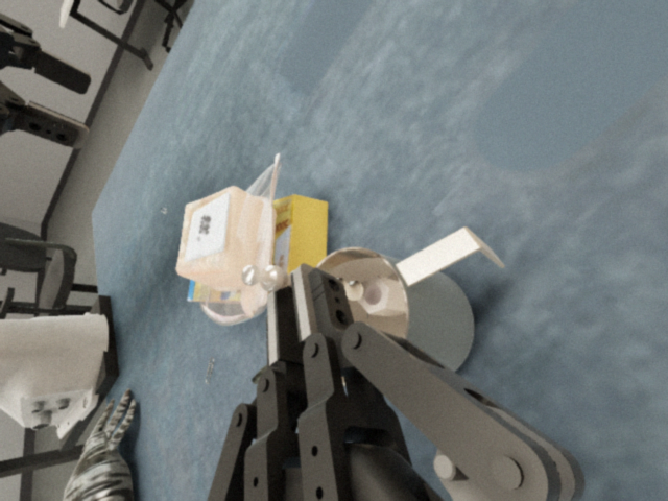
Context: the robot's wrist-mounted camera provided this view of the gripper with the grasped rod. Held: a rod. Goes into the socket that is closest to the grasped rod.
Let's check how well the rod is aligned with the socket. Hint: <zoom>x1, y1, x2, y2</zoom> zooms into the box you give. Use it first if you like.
<zoom>320, 250, 430, 360</zoom>
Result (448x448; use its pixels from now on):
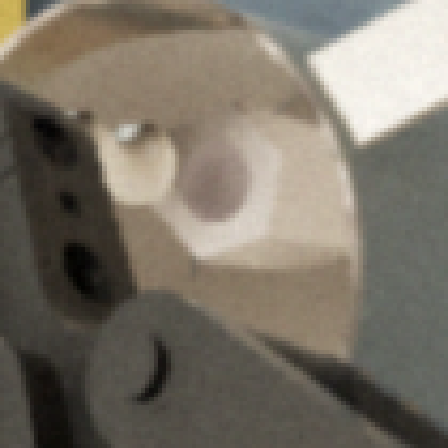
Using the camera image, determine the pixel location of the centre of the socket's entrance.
(215, 181)
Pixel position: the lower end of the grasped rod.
(145, 164)
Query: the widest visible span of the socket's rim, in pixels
83 px
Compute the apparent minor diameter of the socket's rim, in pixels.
69 px
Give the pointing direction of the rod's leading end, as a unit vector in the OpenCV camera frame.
[0.61, 0.18, 0.77]
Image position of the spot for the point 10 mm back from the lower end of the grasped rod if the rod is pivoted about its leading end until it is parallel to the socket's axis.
(104, 156)
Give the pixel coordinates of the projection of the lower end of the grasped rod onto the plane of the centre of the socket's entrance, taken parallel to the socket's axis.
(193, 174)
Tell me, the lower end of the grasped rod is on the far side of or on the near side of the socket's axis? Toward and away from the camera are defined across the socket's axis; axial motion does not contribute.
far side
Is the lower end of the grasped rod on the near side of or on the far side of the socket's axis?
far side
